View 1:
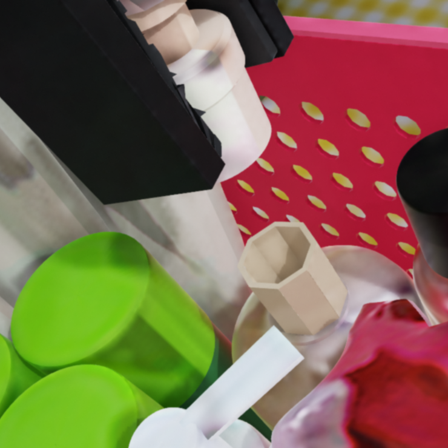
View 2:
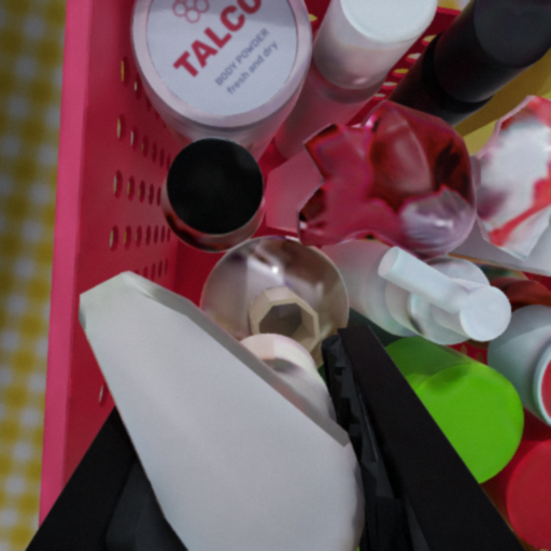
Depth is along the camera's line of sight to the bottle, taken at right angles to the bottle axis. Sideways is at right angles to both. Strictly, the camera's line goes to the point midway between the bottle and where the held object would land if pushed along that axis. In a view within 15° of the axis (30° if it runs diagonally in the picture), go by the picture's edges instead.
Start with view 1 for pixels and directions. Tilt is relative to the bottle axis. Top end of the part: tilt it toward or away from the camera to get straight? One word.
toward
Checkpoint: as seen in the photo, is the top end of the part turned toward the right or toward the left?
right
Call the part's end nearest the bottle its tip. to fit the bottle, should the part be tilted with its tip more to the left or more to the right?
right
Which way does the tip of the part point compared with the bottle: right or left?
Left
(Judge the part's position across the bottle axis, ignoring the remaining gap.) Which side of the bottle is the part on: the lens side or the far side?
the far side
